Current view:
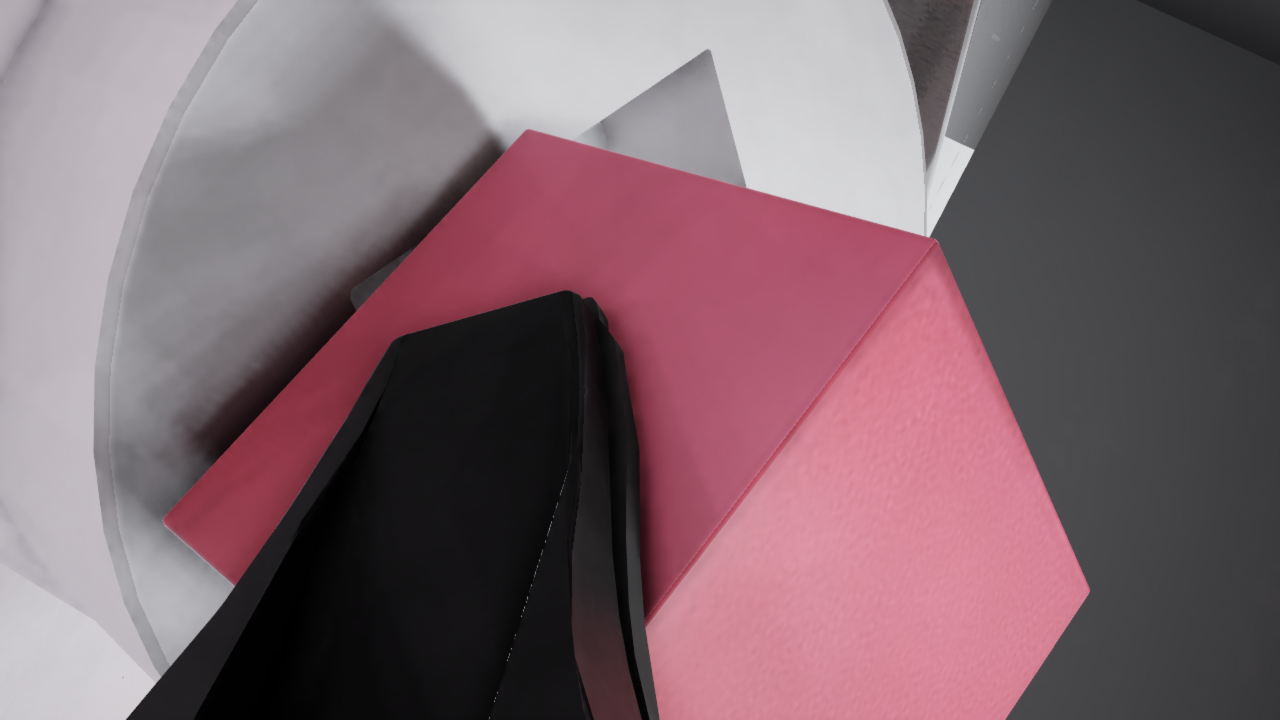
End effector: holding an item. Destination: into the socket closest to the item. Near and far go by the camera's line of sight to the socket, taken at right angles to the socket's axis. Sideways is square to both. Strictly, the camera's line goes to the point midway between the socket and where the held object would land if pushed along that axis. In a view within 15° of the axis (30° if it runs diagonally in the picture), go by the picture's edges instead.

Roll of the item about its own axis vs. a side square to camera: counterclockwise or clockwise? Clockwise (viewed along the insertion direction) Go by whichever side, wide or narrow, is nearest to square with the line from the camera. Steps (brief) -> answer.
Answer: Across its leading end, its midline runs from (325, 658) to (637, 291)
Square to the camera, that would run from (367, 682) to (606, 257)
So it's rolled about 15° clockwise
Final answer: Clockwise

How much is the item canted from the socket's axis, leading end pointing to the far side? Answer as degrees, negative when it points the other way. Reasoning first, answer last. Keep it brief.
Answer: If it were straight, the item would be seen about 42° from end-on
It's seen about 41° from end-on
Its tail end leans 42 - 41 = 1° to the near side, so its leading end points to the far side
Final answer: +1

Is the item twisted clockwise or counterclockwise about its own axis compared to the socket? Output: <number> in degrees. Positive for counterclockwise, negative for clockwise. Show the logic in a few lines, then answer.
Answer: Across its leading end, its midline runs from (325, 658) to (637, 291)
Matched to the socket, that would run from (292, 619) to (658, 333)
So it's rolled about 14° counterclockwise
Final answer: +14

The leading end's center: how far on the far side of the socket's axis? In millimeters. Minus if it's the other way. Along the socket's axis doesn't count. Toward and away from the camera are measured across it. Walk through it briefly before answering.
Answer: Leading end at (489, 465), socket at (611, 351)
Gap along the axis ≈ 7.3 mm
Pushed straight in, it lands at (455, 446)
Its miss has a component of 99.9 px to the near side
Scale that way ≈ 5.54 px/mm
Offset = 99.9 / 5.54 = 18.0 mm
Final answer: -18.0

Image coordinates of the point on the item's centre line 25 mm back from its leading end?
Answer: (619, 536)

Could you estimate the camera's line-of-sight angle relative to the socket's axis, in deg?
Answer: 45

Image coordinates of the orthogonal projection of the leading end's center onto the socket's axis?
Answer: (646, 366)

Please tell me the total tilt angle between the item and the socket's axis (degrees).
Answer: 1
